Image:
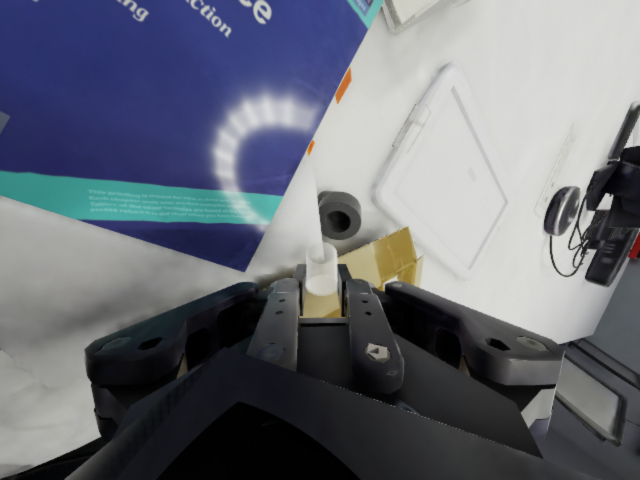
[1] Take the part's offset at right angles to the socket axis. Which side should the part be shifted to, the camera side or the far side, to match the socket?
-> The far side, 3.3 mm.

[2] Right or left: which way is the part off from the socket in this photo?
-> It's off to the left.

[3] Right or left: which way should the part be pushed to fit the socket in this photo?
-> It should be pushed to the right.

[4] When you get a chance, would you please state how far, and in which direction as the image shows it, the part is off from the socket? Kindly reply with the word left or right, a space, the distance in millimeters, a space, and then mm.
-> left 7.9 mm

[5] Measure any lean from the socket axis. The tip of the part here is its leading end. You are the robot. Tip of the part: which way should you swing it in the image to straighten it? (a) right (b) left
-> a
